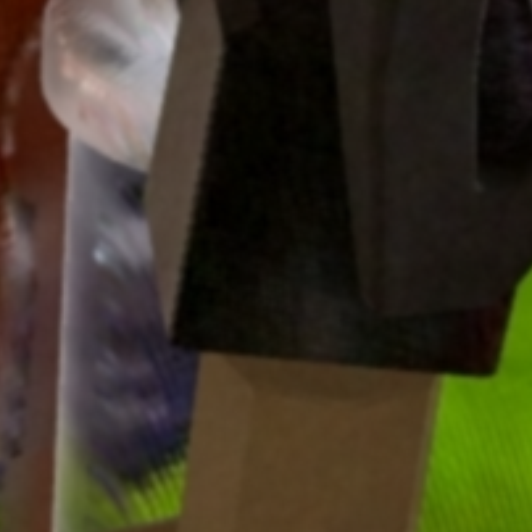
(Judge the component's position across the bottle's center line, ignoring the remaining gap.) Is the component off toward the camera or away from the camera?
away from the camera
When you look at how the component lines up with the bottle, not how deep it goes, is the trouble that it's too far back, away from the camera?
Yes
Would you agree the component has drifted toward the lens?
No
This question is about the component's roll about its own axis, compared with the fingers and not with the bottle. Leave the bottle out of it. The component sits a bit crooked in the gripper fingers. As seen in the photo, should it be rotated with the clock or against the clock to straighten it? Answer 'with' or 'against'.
against
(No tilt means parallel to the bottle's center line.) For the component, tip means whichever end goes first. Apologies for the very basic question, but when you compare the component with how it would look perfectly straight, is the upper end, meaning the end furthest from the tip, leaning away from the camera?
Yes
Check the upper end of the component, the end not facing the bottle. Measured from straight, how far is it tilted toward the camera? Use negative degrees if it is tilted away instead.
-3°
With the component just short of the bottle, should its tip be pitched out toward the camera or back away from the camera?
Back away from the camera
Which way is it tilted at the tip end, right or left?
left
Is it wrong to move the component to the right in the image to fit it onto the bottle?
No
